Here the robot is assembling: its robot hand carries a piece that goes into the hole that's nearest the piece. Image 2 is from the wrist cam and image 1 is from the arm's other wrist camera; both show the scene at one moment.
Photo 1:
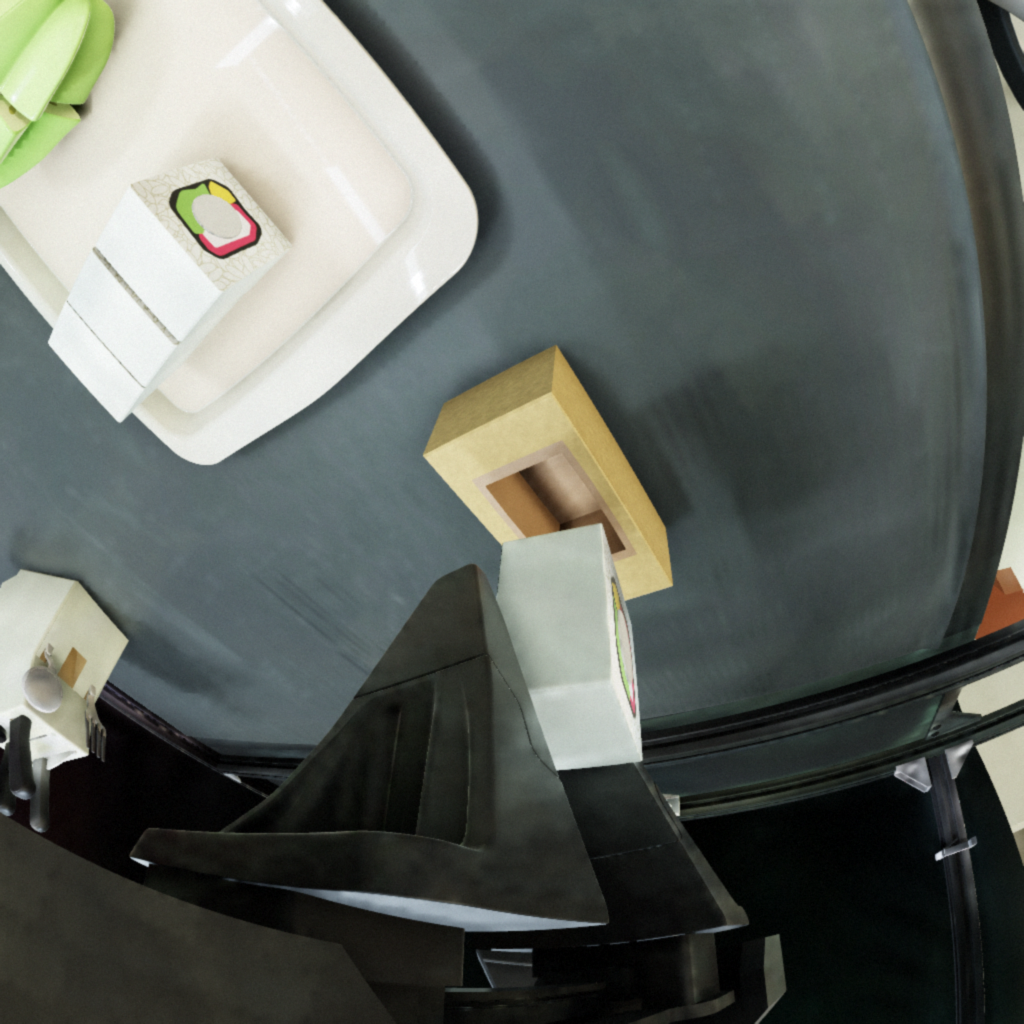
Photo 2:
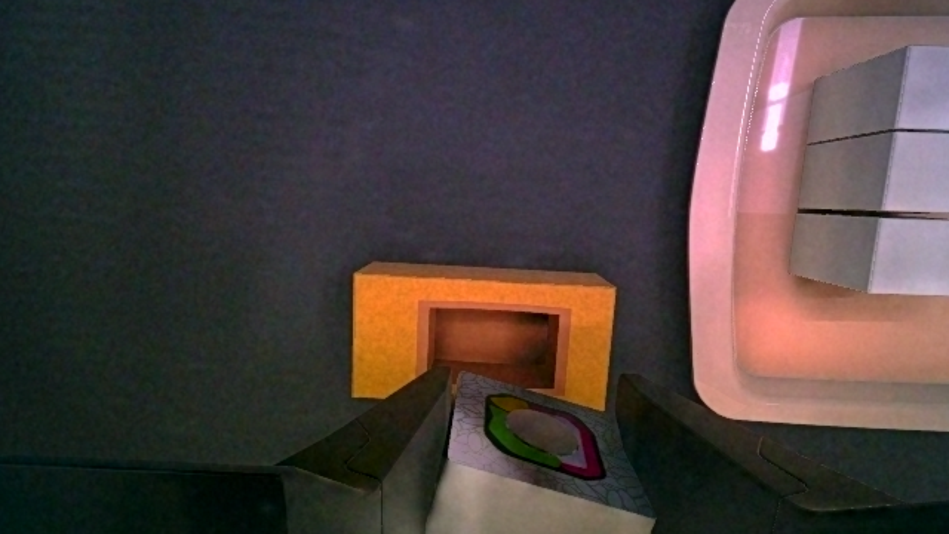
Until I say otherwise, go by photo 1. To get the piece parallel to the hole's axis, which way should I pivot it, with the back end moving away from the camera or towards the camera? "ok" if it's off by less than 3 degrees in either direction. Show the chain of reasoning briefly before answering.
If it were straight, the piece would be seen about 51° from end-on
It's seen about 50° from end-on
Its back end leans 51 - 50 = 1° towards the camera, so its leading end points away from the camera
Final answer: ok

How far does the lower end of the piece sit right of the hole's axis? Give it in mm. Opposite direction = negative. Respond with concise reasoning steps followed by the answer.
Leading end at (573, 586), hole at (559, 519)
Gap along the axis ≈ 33.6 mm
Pushed straight in, it lands at (576, 491)
Its miss has a component of 16.1 px right
Scale that way ≈ 3.52 px/mm
Offset = 16.1 / 3.52 = 4.6 mm
Final answer: +4.6

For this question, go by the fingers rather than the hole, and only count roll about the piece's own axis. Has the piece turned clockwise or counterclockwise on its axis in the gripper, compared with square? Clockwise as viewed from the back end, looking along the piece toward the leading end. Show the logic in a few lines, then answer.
Across its leading end, its midline runs from (529, 594) to (618, 578)
Square in the fingers, that would run from (534, 600) to (614, 571)
So it's rolled about 15° clockwise
Final answer: clockwise

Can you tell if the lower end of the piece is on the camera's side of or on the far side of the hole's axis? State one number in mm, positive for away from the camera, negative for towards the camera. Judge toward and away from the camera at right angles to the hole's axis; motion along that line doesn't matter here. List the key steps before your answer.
Photo 1: leading end at (573, 586), hole at (559, 519)
Photo 2: leading end at (520, 428), hole at (492, 348)
Let g be the gap along the axis, d the offset away from photo 1's camera, and s the offset to the right in photo 1
s ≈ 4.6 mm
In photo 1 it looks 15.3 mm out along the axis: 0.69 g + 0.72 d - 0.02 s = 15.3
In photo 2 it looks 20.1 mm out along the axis: 0.31 g - 0.57 d + 0.76 s = 20.1
Solving: g = 33.6 mm, d = -10.8 mm
Final answer: -10.8

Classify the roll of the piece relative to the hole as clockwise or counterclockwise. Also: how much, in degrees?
clockwise, 14 degrees
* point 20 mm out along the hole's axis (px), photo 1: (555, 571)
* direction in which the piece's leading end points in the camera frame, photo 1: [0.06, -0.67, 0.74]
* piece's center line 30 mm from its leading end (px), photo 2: (530, 512)
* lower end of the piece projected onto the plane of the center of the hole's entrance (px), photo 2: (512, 378)

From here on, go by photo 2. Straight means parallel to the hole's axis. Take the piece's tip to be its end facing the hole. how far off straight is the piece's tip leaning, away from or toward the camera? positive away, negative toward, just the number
-3°

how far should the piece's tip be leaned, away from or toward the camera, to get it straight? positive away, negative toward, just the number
+3°
